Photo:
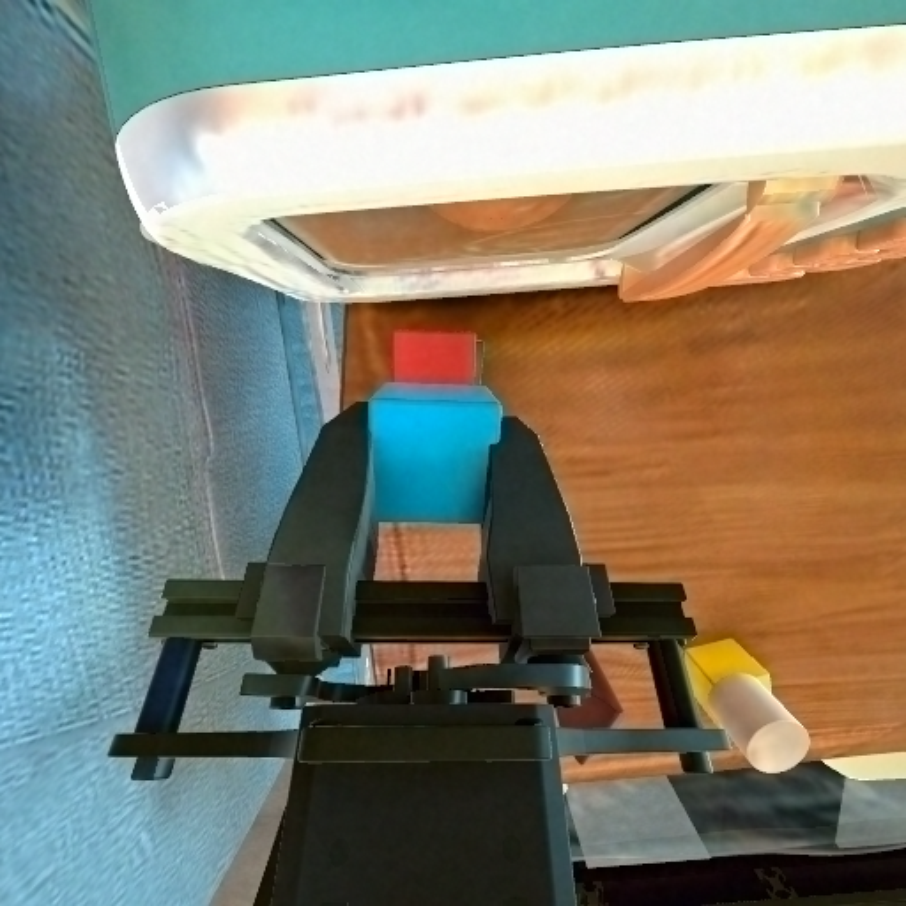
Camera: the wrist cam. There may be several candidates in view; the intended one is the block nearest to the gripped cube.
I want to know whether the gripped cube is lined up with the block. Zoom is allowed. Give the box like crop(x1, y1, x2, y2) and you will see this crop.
crop(270, 300, 550, 580)
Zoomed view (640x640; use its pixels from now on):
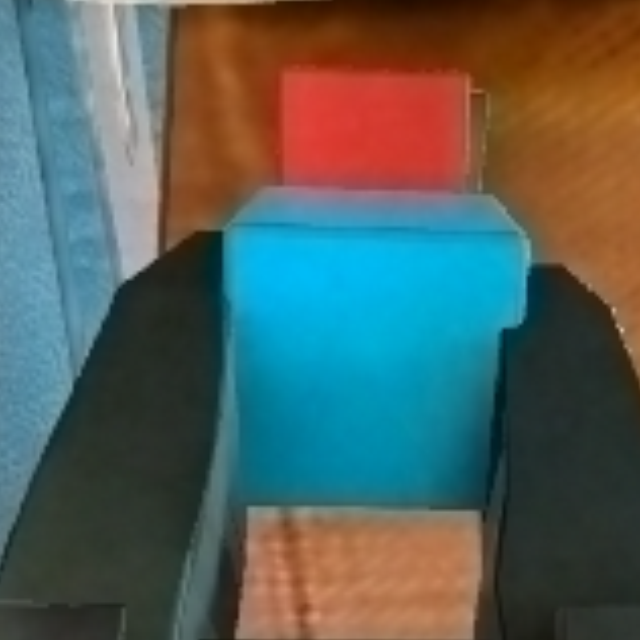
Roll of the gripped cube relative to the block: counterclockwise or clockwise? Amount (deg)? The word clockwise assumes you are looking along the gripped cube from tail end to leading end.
1.2° clockwise
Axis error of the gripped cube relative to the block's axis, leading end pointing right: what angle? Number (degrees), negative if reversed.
0.3
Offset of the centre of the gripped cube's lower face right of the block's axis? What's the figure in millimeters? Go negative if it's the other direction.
0.4
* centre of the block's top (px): (371, 266)
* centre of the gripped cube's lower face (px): (374, 306)
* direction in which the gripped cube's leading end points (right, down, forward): [-0.04, -0.28, 0.96]
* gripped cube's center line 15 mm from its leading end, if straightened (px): (374, 331)
